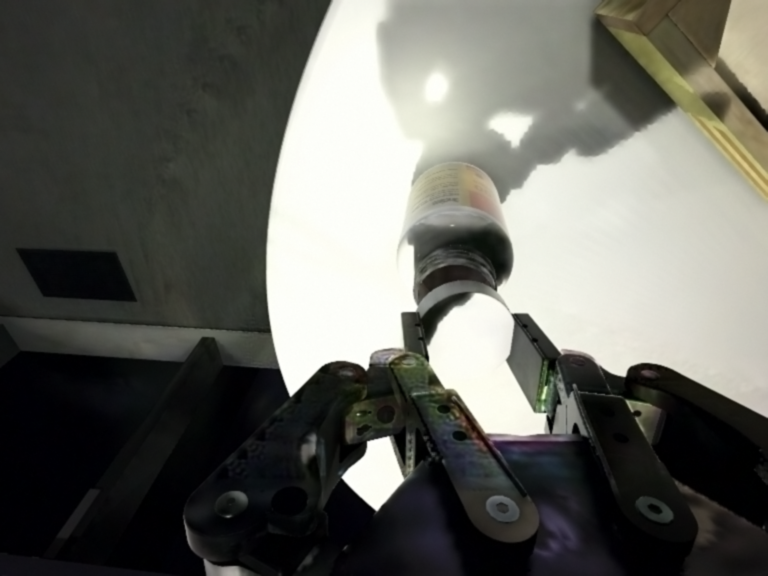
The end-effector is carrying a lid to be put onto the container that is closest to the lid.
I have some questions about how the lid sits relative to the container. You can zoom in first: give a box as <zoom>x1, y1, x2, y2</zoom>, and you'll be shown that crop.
<zoom>370, 220, 540, 390</zoom>
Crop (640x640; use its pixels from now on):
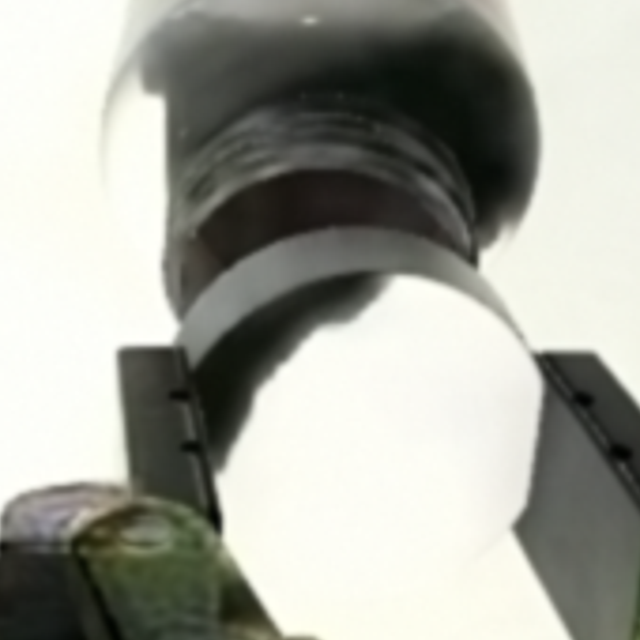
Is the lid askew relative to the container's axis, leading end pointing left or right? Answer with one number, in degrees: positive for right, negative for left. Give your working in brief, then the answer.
Leading end at [341, 394]
10 mm back along its center line: [358, 439]
If it were straight, that would be at [344, 456]
The difference has a component of 14.6 px right
At about 9.73 px/mm, that's 14.6 / 9.73 = 1.5 mm
Its back end leans asin(1.5 / 10) = 9° that way, so its leading end points left
Final answer: -9
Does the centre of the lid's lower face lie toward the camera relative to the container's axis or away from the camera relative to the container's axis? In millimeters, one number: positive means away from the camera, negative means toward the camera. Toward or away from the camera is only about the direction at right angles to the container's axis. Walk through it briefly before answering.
Leading end at [341, 394], container at [318, 286]
Gap along the axis ≈ 14.2 mm
Pushed straight on, it lands at [338, 315]
Its miss has a component of 29.3 px away from the camera
Scale that way ≈ 6.83 px/mm
Offset = 29.3 / 6.83 = 4.3 mm
Final answer: 4.3
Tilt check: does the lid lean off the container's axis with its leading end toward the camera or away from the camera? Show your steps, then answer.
Leading end at [341, 394]
10 mm back along its center line: [358, 439]
If it were straight, that would be at [344, 456]
The difference has a component of 14.8 px toward the camera
At about 7.1 px/mm, that's 14.8 / 7.1 = 2.1 mm
Its back end leans asin(2.1 / 10) = 12° that way, so its leading end points away from the camera
Final answer: away
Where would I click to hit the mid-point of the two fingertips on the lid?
[347, 432]
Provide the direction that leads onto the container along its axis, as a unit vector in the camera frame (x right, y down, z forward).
[0.12, -0.58, 0.80]
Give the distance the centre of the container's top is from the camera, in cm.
18.5 cm
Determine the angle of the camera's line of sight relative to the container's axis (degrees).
37°
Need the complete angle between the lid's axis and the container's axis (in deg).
15°
